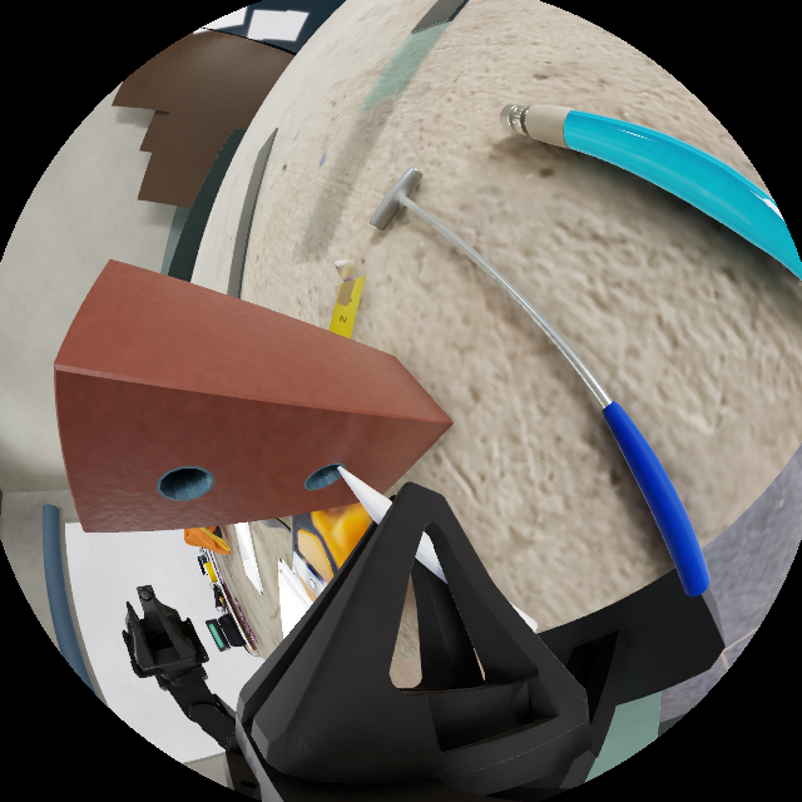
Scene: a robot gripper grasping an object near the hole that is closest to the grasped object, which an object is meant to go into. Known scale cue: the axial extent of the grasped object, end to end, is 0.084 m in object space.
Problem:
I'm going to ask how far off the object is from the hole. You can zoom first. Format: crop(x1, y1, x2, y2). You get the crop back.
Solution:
crop(270, 400, 420, 550)
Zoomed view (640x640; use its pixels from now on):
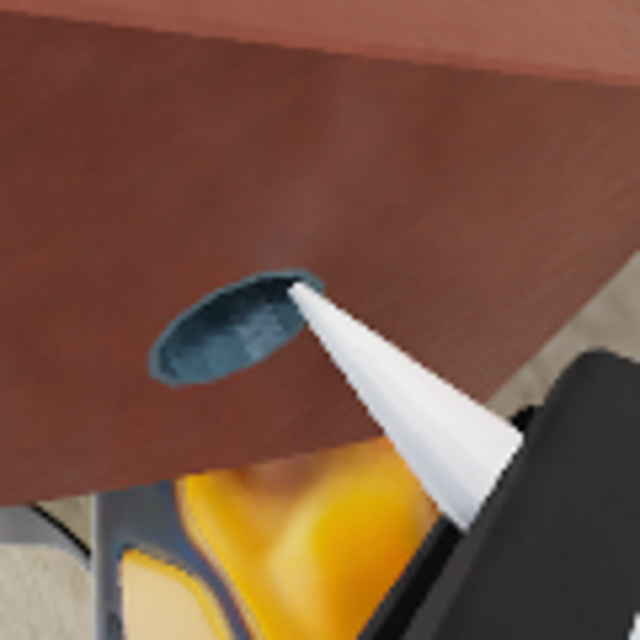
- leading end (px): (294, 286)
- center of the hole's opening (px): (236, 330)
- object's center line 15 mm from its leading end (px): (450, 441)
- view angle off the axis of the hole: 66°
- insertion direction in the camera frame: [-0.55, -0.68, 0.48]
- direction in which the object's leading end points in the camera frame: [-0.72, -0.68, 0.15]
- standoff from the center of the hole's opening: 1.3 mm
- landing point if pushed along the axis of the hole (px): (285, 272)
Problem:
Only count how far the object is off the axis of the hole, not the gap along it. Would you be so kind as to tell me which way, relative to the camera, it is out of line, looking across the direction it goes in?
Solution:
Toward the camera
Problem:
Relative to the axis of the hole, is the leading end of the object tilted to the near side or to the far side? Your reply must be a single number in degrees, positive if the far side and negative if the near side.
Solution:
-16
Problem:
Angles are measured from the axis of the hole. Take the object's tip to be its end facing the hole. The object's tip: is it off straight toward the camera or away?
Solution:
Toward, by 16°.
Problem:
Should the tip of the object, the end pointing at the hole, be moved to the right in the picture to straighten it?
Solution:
Yes
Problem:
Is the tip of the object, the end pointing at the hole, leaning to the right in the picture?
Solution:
No
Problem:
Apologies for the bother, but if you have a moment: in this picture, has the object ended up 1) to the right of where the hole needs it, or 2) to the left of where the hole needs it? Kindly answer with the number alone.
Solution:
1
